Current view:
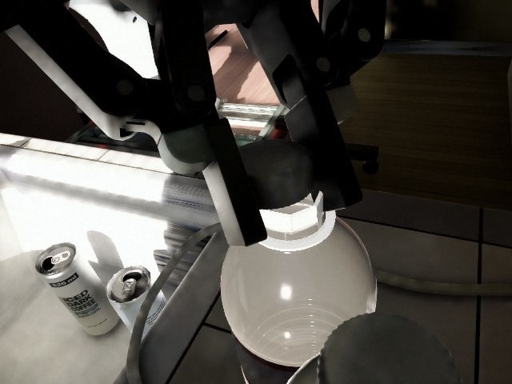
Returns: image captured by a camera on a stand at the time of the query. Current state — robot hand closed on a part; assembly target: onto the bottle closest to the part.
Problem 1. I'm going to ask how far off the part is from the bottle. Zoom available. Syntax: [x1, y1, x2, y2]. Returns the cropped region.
[150, 150, 320, 320]
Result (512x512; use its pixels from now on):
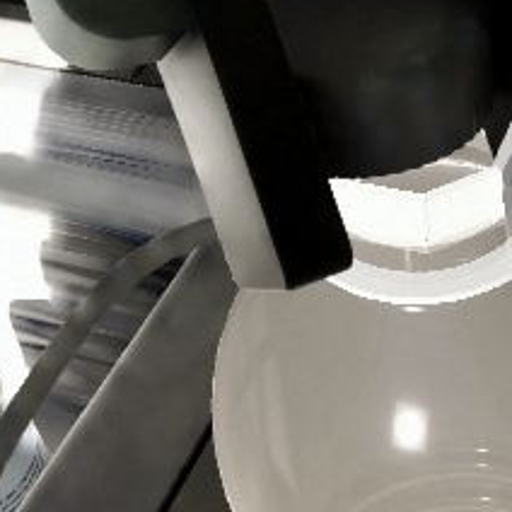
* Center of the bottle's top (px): (416, 128)

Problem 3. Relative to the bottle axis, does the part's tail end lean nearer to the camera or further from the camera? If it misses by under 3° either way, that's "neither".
Further
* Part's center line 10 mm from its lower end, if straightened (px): (352, 35)
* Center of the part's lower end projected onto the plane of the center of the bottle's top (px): (364, 120)

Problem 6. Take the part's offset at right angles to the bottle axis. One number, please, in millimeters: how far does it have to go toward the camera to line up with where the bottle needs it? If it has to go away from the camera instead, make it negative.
+2.5 mm

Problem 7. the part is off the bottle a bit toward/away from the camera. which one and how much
away, 2.5 mm
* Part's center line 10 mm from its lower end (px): (354, 29)

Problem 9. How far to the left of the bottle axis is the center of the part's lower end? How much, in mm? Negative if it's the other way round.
5.8
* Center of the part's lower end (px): (362, 107)
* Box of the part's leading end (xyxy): [232, 44, 493, 181]
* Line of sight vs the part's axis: 59°
